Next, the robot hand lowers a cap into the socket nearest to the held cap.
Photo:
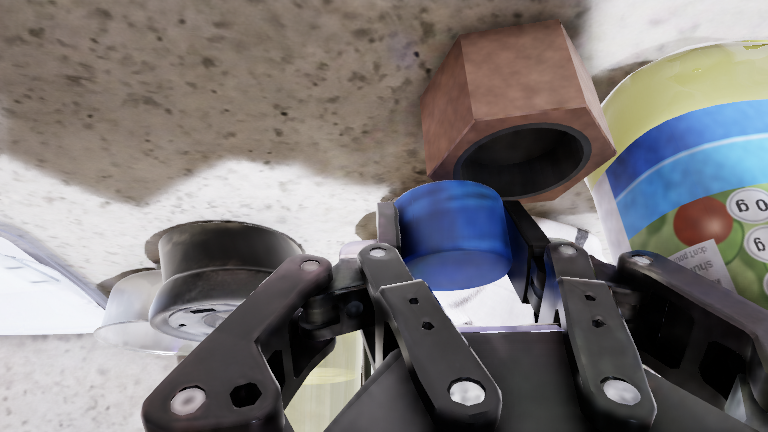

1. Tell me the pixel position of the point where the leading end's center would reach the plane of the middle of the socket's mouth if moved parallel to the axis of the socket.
(443, 191)
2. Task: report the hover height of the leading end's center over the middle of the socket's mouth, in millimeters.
7.4 mm
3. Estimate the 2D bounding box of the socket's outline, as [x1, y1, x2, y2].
[460, 128, 584, 197]
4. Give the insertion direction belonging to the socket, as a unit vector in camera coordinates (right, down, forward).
[-0.04, -0.88, 0.48]
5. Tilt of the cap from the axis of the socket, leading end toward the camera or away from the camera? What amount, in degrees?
toward, 0.2°
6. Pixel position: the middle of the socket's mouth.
(520, 166)
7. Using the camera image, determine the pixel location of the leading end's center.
(445, 208)
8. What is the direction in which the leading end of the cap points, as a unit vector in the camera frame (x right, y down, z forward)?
[-0.02, -0.88, 0.47]
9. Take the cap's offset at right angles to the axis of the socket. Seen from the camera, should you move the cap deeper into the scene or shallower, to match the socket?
Shallower
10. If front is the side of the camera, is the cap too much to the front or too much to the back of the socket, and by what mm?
Too much to the back, 8.2 mm.
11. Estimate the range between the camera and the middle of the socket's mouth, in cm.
16.9 cm
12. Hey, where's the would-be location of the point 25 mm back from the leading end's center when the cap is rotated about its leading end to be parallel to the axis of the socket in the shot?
(452, 269)
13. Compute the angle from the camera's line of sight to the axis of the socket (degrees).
57.6°
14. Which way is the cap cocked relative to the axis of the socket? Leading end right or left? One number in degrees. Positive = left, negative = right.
-0.7
